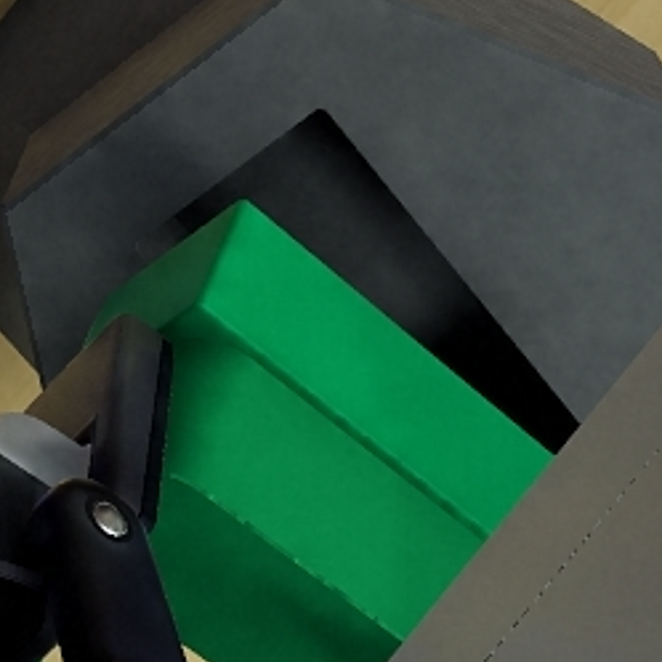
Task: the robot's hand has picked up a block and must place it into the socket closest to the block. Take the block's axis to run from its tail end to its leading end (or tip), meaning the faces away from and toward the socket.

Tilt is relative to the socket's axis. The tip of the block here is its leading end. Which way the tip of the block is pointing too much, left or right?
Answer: It points too much to the right.
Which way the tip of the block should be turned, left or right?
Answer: It should be turned to the left.
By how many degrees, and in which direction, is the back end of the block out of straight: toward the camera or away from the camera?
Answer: 20°, away from the camera
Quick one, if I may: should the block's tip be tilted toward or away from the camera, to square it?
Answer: Away
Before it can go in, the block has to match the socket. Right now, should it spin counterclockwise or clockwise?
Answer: clockwise
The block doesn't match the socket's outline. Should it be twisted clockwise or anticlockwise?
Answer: clockwise
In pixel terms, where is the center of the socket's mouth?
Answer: x=368, y=345
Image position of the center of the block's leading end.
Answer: x=345, y=389
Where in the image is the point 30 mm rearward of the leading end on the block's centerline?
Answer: x=287, y=564
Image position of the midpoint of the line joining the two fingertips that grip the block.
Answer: x=293, y=510
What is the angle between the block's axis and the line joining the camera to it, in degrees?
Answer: 50°
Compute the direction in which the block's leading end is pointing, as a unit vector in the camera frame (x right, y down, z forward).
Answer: [0.25, -0.70, 0.66]
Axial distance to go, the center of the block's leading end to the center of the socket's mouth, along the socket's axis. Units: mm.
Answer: 13 mm
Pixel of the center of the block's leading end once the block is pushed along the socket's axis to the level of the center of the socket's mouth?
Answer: x=343, y=344
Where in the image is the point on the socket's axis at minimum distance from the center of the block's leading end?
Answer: x=372, y=390
